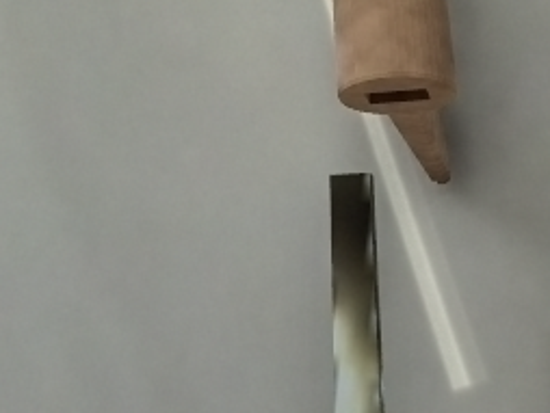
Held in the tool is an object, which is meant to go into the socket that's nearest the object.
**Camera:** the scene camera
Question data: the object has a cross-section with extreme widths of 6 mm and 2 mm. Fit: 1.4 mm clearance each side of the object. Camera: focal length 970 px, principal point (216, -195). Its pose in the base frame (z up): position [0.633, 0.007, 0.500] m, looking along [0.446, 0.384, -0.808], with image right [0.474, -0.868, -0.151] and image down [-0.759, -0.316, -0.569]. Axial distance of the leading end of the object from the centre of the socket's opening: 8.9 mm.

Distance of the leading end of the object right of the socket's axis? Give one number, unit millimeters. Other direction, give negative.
-7.3
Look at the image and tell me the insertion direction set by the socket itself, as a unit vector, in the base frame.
[0.89, 0.46, 0.00]
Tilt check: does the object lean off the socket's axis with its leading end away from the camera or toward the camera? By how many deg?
Away, 2°
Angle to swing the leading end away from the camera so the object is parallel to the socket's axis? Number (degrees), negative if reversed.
-2
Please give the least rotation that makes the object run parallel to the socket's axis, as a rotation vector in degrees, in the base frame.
[1, -2, 1]
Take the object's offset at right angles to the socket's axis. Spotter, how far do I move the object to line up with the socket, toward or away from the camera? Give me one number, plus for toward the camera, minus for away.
+6.8 mm
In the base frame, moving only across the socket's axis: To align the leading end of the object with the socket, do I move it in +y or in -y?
-y
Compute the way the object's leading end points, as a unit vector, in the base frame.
[0.90, 0.44, -0.03]
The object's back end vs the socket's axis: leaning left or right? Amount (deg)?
Left, 1°
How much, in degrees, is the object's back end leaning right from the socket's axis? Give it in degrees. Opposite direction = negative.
-1
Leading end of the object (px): (351, 175)
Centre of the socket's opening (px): (397, 96)
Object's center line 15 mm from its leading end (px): (355, 291)
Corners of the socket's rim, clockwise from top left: (363, 93), (426, 88), (430, 99), (369, 104)
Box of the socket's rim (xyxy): [363, 88, 430, 104]
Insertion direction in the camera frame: [0.02, -0.82, 0.57]
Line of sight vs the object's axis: 74°
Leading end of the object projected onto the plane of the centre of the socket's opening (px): (347, 113)
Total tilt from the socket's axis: 2°
